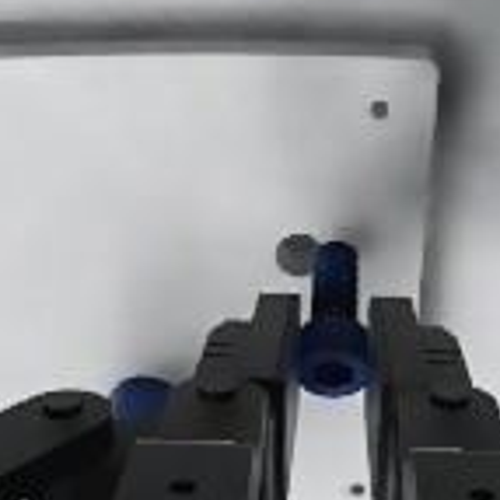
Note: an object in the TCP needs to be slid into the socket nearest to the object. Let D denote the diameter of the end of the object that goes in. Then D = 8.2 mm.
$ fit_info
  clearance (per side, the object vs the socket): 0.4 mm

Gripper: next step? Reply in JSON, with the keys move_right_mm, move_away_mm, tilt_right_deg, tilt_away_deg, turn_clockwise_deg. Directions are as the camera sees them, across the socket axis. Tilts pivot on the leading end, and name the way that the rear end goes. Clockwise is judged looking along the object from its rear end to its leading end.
{"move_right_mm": -6.8, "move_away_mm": 1.8, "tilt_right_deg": 1, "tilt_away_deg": -15, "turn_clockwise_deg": 0}
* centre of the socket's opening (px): (299, 255)
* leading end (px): (336, 255)
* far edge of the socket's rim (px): (299, 276)
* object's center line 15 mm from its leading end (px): (334, 315)
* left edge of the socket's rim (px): (275, 255)
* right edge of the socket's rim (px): (324, 256)
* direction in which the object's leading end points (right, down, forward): [0.00, -0.76, 0.65]
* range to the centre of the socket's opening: 17.8 cm
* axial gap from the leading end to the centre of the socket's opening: 0.0024 m
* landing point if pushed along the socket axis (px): (336, 248)
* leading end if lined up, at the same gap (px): (299, 262)
